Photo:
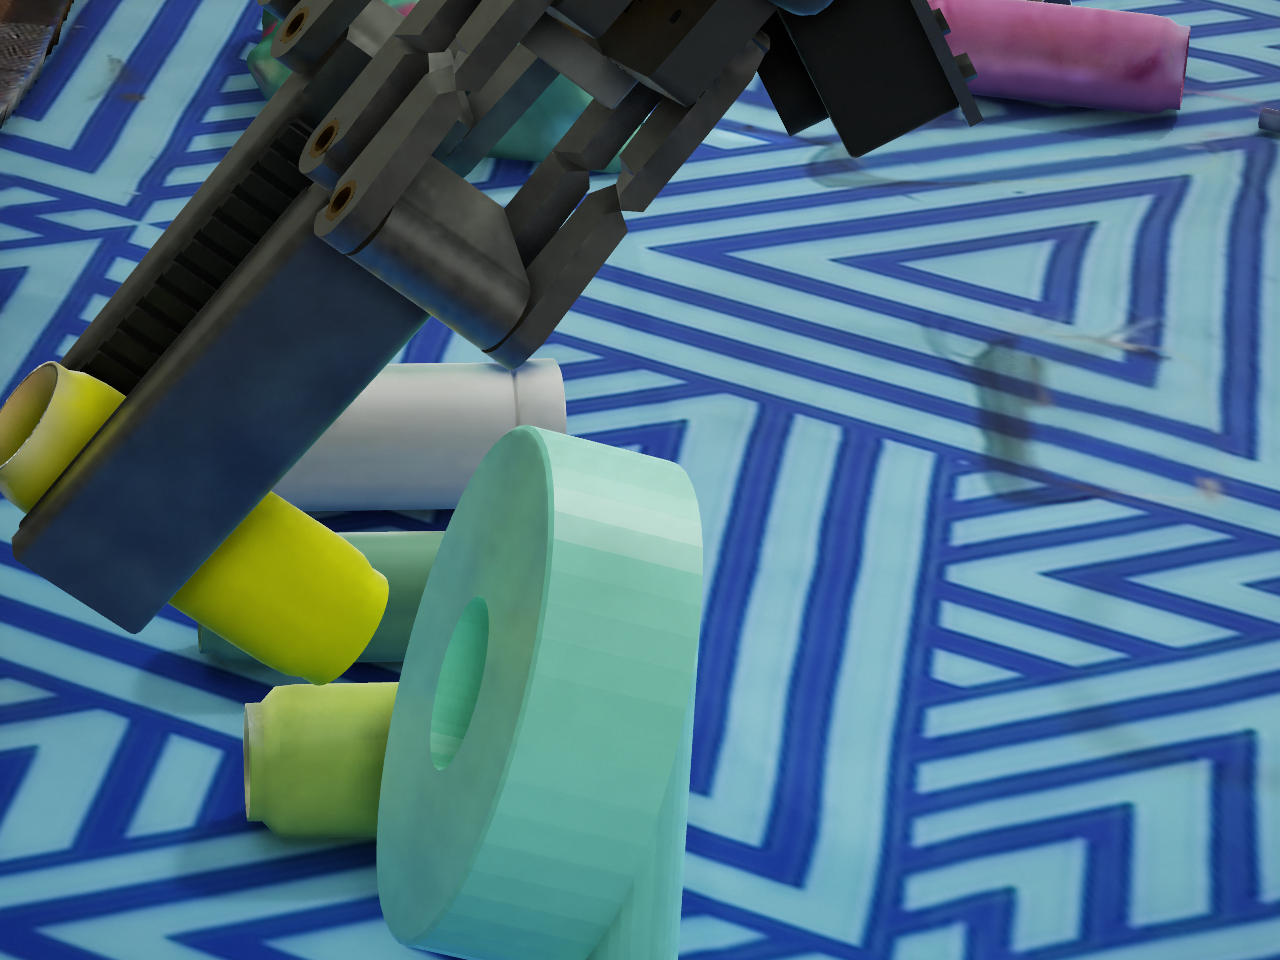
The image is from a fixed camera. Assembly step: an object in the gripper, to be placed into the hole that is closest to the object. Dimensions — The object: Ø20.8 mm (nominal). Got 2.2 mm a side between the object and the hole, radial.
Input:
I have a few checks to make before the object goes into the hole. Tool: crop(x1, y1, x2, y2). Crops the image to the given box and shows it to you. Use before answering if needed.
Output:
crop(0, 210, 650, 860)
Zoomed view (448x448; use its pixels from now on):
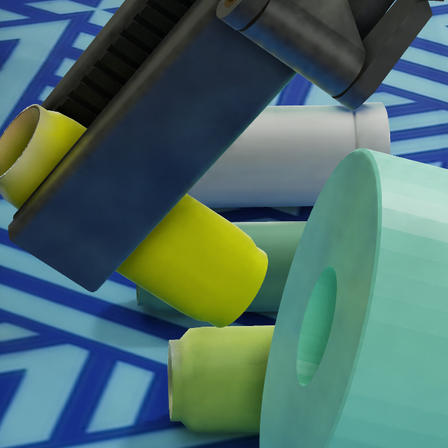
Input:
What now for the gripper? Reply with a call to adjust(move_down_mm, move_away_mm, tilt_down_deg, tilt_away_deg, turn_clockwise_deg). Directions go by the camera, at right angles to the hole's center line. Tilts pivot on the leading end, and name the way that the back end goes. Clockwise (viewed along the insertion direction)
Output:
adjust(3.7, -4.5, 18, 11, 0)
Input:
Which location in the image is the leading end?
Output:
[239, 289]
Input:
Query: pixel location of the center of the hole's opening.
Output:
[316, 325]
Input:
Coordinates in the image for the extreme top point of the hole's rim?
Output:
[330, 265]
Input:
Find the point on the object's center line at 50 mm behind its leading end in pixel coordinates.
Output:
[42, 162]
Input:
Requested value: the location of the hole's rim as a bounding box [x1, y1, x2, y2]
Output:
[296, 266, 336, 385]
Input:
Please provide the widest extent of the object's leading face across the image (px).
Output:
89 px
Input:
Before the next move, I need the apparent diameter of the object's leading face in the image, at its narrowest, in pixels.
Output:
34 px
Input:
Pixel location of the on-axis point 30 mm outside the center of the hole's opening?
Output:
[175, 292]
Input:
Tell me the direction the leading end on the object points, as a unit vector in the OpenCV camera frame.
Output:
[0.75, 0.51, 0.41]
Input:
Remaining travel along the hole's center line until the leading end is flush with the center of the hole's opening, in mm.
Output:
16 mm
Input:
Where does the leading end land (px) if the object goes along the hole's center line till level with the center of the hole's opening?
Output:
[315, 307]
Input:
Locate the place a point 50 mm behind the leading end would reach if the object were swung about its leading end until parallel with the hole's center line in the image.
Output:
[1, 232]
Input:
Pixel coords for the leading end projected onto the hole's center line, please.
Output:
[239, 307]
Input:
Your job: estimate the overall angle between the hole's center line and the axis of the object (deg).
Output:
21°
